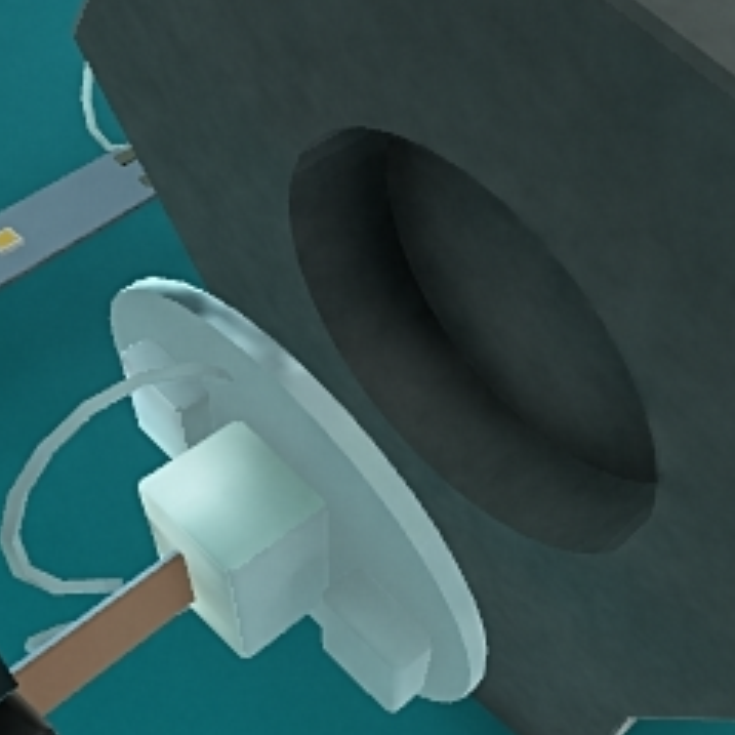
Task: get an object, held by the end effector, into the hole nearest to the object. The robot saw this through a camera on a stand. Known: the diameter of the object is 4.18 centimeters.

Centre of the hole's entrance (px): [466, 362]
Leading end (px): [311, 497]
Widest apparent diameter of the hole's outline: 509 px
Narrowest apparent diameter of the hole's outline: 234 px
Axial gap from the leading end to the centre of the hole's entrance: 1.70 cm
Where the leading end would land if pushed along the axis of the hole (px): [459, 388]
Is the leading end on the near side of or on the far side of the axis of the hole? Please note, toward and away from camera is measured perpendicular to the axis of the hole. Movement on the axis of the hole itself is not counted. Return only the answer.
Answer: Far side
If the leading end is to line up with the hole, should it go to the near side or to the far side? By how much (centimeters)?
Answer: Near side, 0.42 cm
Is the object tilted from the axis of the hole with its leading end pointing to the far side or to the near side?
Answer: Near side
